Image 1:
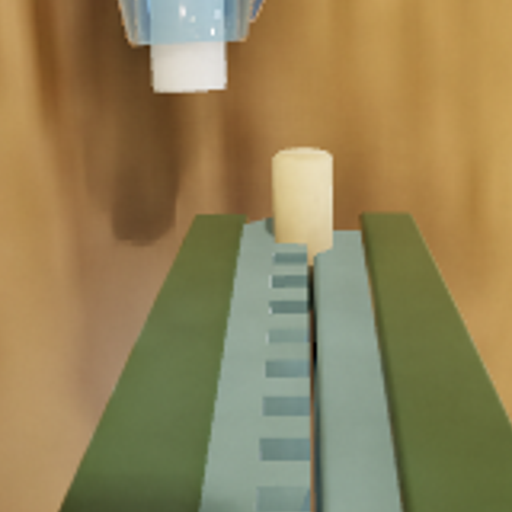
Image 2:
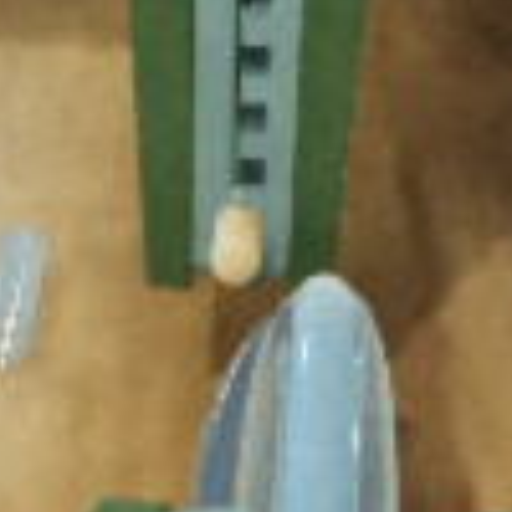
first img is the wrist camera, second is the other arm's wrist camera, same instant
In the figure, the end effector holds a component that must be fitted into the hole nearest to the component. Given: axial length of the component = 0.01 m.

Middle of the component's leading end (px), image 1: (302, 153)
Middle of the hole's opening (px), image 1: (189, 89)
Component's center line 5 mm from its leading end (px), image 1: (303, 233)
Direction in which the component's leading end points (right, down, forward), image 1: [-0.02, -0.87, -0.48]
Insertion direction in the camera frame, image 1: [-0.02, -0.92, -0.39]
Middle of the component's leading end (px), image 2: (235, 265)
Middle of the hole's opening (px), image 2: (324, 299)
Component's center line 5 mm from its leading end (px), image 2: (239, 233)
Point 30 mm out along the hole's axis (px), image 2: (331, 83)
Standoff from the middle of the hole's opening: 4 mm
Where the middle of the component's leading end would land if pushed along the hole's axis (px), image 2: (232, 298)
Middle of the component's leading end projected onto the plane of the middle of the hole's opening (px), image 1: (300, 85)
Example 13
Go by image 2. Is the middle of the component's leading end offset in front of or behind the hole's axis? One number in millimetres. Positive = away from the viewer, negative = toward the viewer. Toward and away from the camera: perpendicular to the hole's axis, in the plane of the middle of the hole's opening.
0
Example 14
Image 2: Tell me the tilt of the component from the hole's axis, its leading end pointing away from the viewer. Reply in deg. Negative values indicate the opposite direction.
-6.1
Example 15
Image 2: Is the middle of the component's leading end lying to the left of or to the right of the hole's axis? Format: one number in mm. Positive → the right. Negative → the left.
-7
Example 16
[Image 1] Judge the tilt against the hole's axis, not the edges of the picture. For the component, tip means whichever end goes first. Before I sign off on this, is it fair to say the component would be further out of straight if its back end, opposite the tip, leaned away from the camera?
Yes
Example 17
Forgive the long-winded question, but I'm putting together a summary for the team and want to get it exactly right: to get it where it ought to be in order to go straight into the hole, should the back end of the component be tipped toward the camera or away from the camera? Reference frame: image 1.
Toward
